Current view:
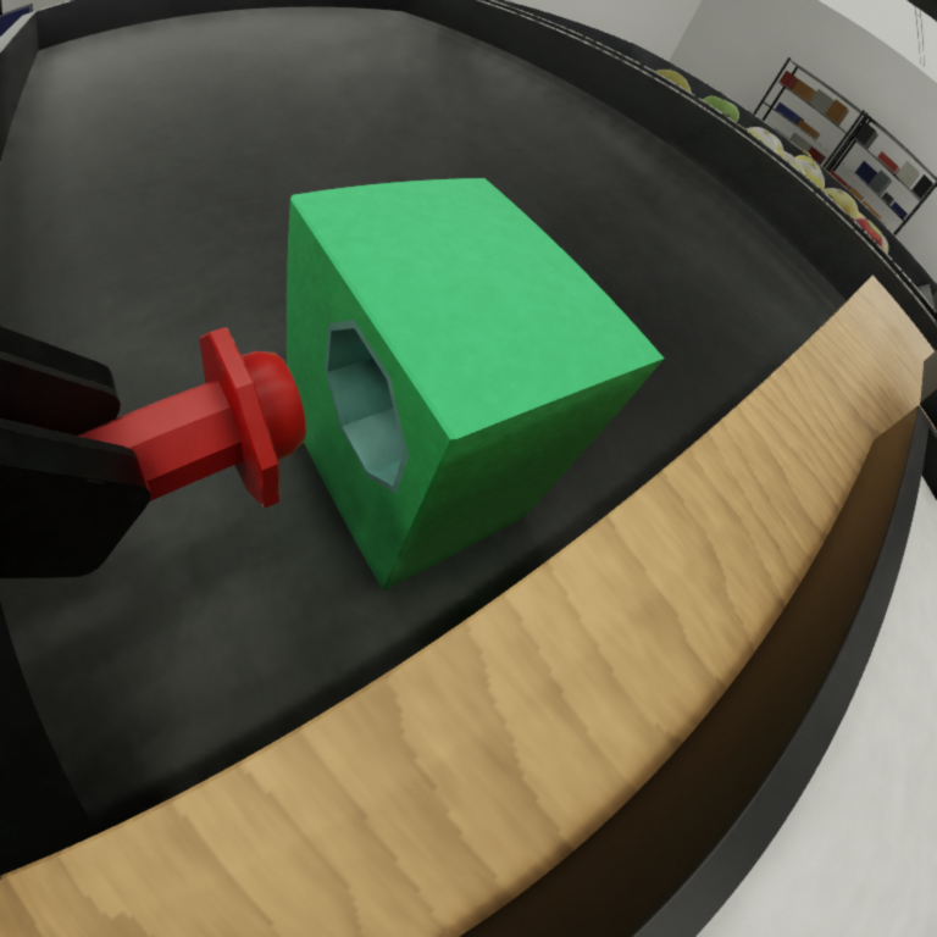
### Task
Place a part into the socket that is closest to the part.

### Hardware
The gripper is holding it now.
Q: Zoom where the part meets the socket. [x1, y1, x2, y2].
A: [140, 140, 530, 530]
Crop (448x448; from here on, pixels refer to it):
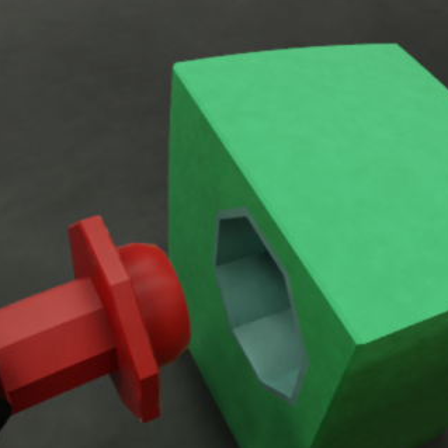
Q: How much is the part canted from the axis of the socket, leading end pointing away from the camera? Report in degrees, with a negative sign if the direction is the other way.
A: 4
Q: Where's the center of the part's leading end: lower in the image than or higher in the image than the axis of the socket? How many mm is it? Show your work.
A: Leading end at (168, 297), socket at (253, 306)
Gap along the axis ≈ 14.2 mm
Pushed straight in, it lands at (256, 268)
Its miss has a component of 35.4 px up in the image
Scale that way ≈ 6.32 px/mm
Offset = 35.4 / 6.32 = 5.6 mm
=> Higher, 5.6 mm
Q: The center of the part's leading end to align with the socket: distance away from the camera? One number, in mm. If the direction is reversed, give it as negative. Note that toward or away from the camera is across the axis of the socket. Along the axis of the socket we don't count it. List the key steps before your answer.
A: Leading end at (168, 297), socket at (253, 306)
Gap along the axis ≈ 14.2 mm
Pushed straight in, it lands at (256, 268)
Its miss has a component of 14.4 px toward the camera
Scale that way ≈ 2.18 px/mm
Offset = 14.4 / 2.18 = 6.6 mm
=> 6.6
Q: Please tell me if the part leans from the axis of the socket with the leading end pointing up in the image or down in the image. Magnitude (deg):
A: Up, 1°
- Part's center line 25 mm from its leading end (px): (5, 360)
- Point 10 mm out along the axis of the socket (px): (197, 326)
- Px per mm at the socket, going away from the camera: 2.0
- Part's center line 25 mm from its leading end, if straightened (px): (5, 358)
